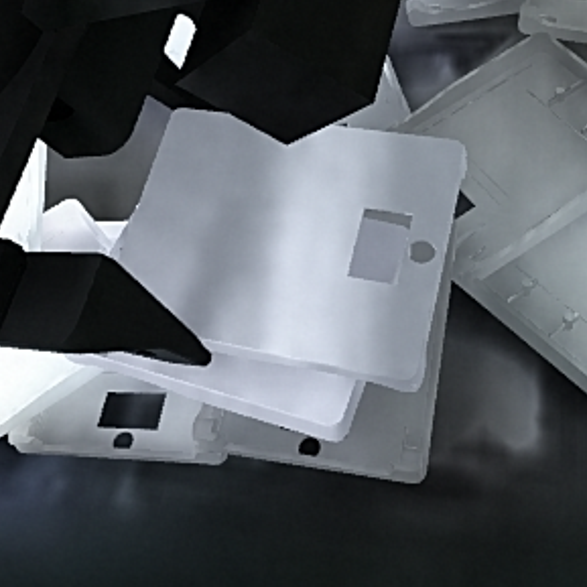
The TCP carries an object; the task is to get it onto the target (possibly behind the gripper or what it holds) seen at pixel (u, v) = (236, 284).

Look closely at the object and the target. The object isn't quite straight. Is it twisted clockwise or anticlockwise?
anticlockwise
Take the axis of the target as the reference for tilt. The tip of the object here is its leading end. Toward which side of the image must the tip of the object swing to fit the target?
Left
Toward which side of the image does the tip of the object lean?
Right
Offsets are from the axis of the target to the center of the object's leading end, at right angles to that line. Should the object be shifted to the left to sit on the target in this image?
Yes
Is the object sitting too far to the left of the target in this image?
No
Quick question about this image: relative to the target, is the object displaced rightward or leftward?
It's displaced rightward.
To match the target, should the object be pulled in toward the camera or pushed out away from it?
Pushed out
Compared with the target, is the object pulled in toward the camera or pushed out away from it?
Pulled in
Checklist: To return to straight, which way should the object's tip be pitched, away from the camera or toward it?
The tip should be pitched 10.4° toward the camera.
